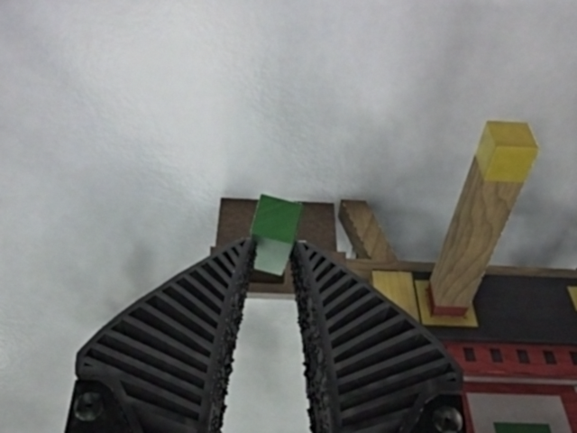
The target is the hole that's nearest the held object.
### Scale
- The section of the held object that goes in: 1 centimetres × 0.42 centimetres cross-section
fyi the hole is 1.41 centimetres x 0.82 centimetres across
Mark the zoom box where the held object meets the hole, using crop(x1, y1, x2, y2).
crop(210, 240, 310, 340)
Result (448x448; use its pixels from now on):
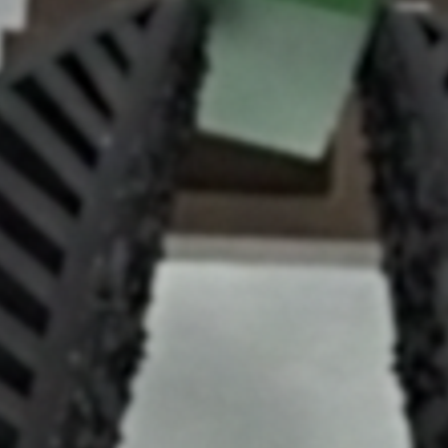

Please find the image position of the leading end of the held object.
(263, 125)

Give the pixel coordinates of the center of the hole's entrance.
(255, 149)

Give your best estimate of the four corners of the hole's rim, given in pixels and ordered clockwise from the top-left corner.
(176, 99), (338, 105), (335, 199), (172, 193)

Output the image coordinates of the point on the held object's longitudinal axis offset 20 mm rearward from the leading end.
(269, 83)

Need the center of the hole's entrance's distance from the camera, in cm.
24.4 cm

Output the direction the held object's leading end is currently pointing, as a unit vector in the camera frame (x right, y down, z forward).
[-0.05, 0.22, 0.97]

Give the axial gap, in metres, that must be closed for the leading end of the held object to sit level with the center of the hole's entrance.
Can't tell exactly from nearly end-on: probably 0.023 to 0.048 m. A side view would help.

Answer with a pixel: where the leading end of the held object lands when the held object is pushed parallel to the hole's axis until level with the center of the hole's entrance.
(253, 175)

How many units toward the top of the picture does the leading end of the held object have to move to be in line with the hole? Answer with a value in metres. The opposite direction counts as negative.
0.002

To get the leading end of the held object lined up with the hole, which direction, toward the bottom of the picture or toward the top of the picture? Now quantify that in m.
0.002 m up

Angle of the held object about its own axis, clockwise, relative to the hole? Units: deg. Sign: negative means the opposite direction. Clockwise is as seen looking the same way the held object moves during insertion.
12.2

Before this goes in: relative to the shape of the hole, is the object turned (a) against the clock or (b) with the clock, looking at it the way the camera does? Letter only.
b

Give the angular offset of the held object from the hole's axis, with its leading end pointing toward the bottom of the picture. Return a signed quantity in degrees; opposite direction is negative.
0.2
